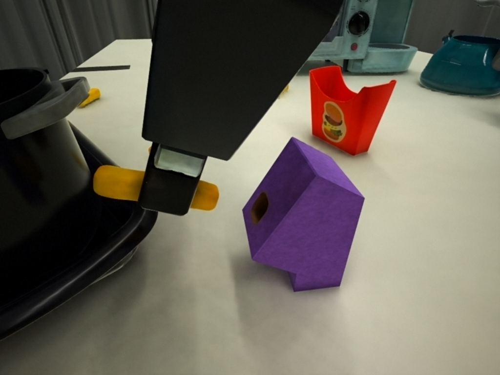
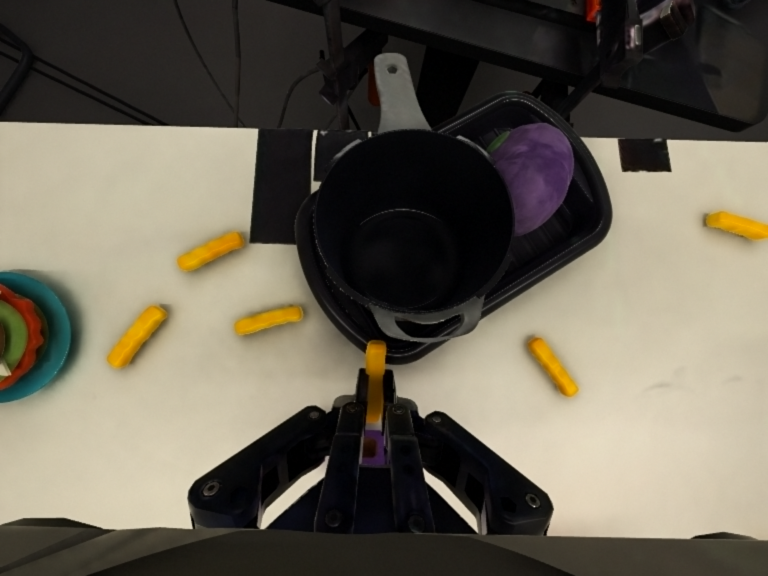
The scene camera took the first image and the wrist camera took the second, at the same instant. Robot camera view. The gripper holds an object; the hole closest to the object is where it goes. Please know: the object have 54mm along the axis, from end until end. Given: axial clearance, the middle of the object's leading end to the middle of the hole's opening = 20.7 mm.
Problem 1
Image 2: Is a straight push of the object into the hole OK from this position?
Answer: No. Tilt the object's back end 14° closer to the camera, pivoting on its leading end. Move the object 2 mm left and 5 mm closer to the camera. Then push it straight in.
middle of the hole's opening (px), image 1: (259, 207)
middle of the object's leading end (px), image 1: (217, 198)
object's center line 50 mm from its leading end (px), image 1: (105, 180)
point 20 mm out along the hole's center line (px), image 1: (223, 193)
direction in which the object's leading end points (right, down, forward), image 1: [0.95, 0.16, 0.26]
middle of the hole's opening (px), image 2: (365, 447)
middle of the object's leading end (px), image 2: (370, 419)
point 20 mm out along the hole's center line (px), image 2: (367, 426)
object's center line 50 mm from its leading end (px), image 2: (376, 347)
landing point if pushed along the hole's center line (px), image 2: (369, 441)
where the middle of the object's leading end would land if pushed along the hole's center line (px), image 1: (254, 211)

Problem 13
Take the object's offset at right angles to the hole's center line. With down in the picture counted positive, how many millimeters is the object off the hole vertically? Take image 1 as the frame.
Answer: 3 mm
